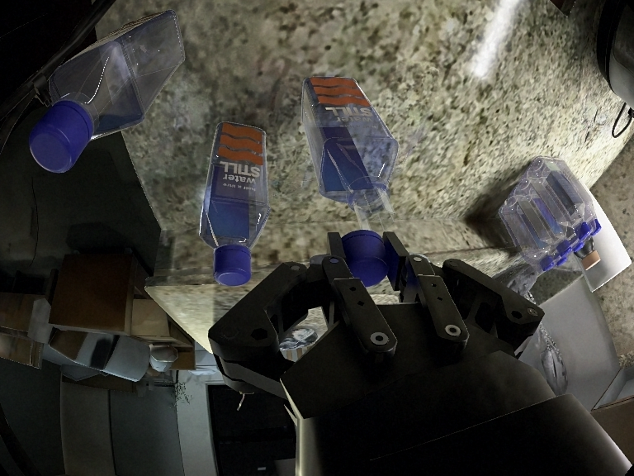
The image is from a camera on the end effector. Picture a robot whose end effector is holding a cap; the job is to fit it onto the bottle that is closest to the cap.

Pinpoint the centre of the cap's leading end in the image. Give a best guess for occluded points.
x=360, y=247
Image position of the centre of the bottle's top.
x=378, y=222
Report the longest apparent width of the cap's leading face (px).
48
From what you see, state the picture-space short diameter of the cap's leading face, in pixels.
33
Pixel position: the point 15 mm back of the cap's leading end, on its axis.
x=363, y=265
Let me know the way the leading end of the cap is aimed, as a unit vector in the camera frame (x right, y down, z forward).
[-0.02, -0.70, 0.72]
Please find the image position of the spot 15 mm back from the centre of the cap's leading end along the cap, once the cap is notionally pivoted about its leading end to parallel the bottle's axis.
x=365, y=267
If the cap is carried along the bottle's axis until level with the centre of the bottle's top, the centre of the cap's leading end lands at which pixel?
x=354, y=230
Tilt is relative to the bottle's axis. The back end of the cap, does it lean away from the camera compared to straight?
No
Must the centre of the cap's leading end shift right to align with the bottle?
yes
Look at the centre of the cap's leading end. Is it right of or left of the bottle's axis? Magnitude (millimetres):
16.8 mm left
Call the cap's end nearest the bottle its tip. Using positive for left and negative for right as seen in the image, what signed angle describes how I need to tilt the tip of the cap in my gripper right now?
3.8°
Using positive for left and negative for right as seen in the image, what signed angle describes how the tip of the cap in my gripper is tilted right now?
-3.8°
